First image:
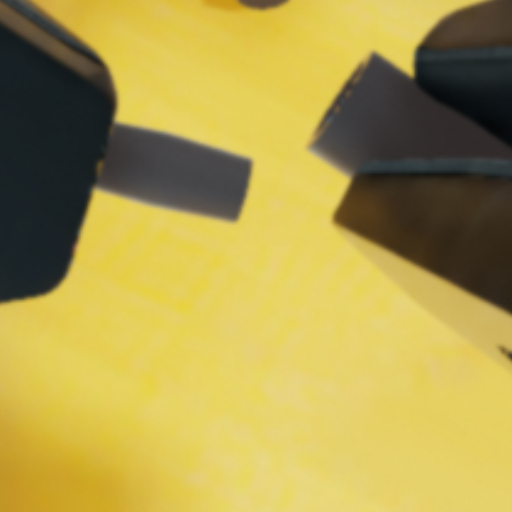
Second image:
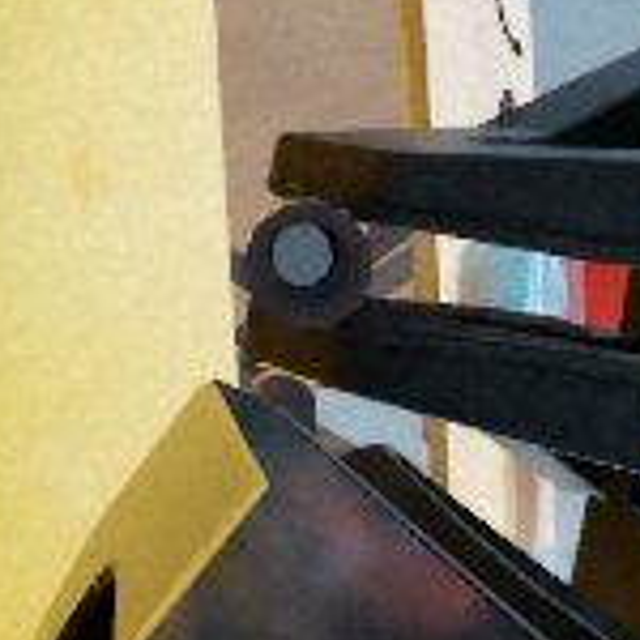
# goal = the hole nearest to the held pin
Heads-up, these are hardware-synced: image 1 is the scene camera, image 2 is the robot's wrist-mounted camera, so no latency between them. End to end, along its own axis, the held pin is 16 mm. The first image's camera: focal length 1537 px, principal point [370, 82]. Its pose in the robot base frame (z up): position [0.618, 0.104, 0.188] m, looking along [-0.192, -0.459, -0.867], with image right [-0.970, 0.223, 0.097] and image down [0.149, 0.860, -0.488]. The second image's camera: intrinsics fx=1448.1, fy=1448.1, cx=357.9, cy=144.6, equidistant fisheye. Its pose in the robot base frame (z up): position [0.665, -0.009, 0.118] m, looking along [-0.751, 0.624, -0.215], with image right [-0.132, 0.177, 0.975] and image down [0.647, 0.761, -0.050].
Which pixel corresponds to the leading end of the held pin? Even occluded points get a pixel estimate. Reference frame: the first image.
[243, 190]

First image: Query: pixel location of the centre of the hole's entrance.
[339, 99]

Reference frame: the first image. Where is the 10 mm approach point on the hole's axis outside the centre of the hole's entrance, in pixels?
[220, 19]

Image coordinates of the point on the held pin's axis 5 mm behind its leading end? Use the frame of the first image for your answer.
[172, 172]

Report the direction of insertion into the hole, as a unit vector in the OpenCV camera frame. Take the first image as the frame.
[0.83, 0.56, 0.08]

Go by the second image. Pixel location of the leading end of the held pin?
[281, 406]

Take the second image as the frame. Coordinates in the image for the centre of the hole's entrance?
[307, 265]

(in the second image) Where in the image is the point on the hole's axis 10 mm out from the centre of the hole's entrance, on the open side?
[310, 277]

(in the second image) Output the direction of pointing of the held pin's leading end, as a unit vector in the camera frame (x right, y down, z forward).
[0.01, -0.31, 0.95]

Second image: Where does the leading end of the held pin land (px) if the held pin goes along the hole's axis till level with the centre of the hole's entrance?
[281, 400]

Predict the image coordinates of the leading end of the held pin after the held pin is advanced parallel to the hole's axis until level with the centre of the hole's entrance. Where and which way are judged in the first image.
[268, 207]

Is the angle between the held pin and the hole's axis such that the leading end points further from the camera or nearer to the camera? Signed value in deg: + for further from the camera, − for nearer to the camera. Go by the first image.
4.5

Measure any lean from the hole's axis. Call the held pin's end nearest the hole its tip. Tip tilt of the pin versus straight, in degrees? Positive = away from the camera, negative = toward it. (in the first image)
+4.5°

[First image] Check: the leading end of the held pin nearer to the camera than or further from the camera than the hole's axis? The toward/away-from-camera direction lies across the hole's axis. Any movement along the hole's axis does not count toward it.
nearer

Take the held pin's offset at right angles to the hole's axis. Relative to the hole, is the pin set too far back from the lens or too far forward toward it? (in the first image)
Too far forward toward the lens, 1.7 mm.

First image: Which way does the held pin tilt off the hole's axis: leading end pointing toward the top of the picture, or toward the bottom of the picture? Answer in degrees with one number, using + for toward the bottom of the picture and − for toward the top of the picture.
-18.9

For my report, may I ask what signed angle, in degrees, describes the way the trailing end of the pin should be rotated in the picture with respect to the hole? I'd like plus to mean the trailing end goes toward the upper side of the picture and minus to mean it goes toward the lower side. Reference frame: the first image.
+18.9°

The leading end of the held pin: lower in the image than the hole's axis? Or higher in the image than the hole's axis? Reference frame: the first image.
lower

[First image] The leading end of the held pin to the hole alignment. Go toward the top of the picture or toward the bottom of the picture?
up

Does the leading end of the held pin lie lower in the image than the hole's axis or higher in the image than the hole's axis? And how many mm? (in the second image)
8.9 mm lower
